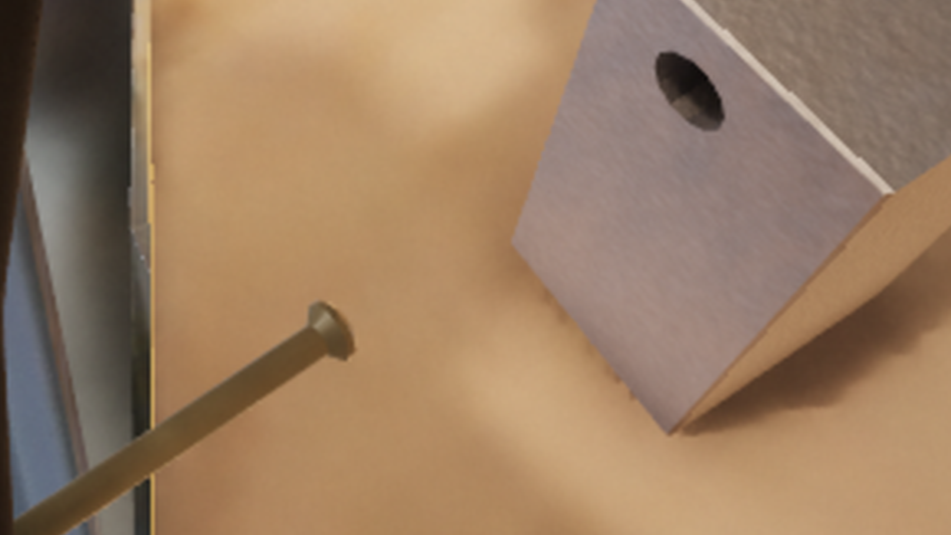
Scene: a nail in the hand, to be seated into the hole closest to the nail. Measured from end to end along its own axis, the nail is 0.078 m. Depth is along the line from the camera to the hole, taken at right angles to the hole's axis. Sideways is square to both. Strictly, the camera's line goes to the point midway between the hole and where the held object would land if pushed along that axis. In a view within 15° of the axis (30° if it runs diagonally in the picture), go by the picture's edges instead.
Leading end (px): (340, 324)
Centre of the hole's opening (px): (688, 91)
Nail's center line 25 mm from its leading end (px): (56, 515)
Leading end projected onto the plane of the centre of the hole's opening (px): (687, 110)
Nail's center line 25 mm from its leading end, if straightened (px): (47, 505)
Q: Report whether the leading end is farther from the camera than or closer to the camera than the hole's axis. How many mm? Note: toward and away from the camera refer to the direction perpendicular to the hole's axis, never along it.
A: Farther, 2.0 mm
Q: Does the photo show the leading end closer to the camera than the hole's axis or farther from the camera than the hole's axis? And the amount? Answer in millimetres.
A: Farther, 2.0 mm
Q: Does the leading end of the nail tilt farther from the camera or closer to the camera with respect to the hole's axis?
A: Farther
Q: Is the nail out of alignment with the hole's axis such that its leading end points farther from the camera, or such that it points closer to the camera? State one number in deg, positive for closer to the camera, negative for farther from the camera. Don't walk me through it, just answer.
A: -11
